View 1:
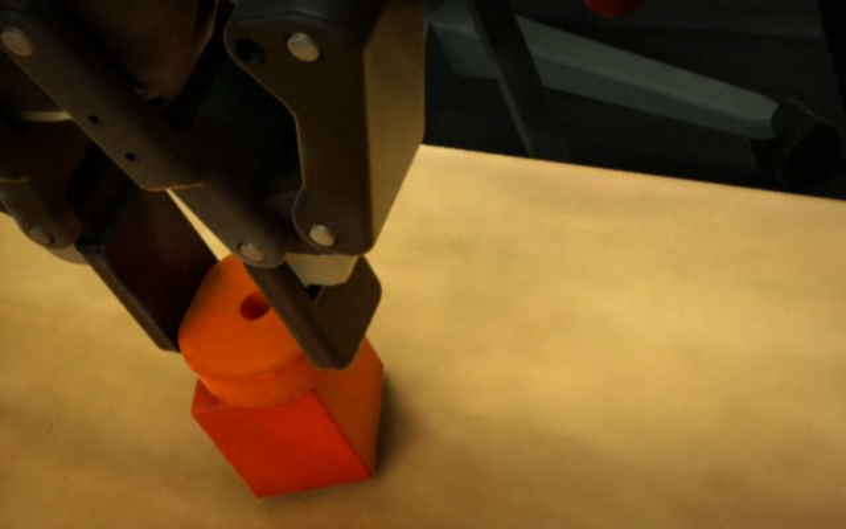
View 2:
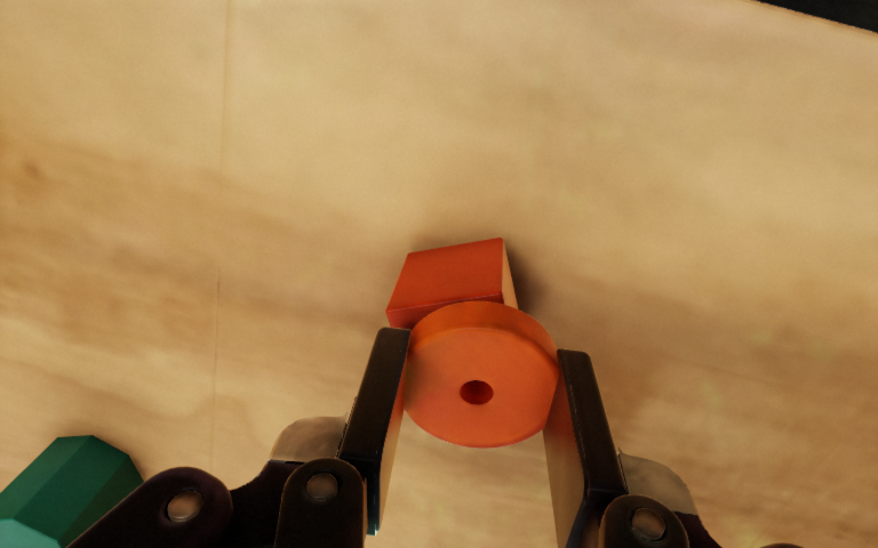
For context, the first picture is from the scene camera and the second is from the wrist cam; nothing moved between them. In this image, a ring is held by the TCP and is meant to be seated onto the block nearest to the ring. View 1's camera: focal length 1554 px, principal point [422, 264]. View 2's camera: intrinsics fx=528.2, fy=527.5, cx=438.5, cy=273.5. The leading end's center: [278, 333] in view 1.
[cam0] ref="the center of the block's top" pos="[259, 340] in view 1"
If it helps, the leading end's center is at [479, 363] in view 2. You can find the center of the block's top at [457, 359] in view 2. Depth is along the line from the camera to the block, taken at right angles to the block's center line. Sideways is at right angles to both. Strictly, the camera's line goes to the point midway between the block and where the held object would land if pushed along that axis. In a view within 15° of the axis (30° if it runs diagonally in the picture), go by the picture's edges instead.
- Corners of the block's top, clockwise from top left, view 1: [211, 295], [328, 269], [312, 389], [187, 414]
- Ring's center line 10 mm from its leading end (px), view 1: [258, 305]
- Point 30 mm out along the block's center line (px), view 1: [195, 245]
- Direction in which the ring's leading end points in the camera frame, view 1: [0.36, 0.60, 0.72]
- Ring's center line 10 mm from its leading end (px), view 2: [478, 393]
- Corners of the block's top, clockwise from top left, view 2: [382, 310], [501, 290], [527, 404], [419, 417]
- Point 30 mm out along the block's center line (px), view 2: [445, 452]
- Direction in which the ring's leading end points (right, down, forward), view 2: [0.09, -0.52, 0.85]
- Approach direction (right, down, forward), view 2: [0.11, -0.45, 0.89]
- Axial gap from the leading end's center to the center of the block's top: 1.8 mm
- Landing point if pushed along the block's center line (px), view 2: [479, 359]
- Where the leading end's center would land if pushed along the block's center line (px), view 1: [282, 338]
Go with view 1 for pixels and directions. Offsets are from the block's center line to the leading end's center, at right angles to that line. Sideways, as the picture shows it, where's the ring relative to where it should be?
Too far right
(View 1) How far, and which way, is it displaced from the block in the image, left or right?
4.1 mm right
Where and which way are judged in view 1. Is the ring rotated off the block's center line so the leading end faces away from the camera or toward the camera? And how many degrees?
Away, 4°
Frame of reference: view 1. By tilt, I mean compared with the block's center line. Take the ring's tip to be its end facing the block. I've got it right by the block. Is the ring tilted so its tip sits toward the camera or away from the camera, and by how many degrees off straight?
Tip away from the camera, 4°
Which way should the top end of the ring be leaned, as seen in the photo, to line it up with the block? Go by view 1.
Right
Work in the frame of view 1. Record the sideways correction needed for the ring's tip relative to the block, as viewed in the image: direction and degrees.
Left, 3°
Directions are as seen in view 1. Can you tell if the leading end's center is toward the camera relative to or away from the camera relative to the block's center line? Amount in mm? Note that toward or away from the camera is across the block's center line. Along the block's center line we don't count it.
Toward, 3.6 mm
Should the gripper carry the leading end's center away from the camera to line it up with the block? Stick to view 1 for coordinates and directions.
Yes
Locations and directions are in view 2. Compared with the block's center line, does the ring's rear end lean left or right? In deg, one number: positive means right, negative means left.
+1
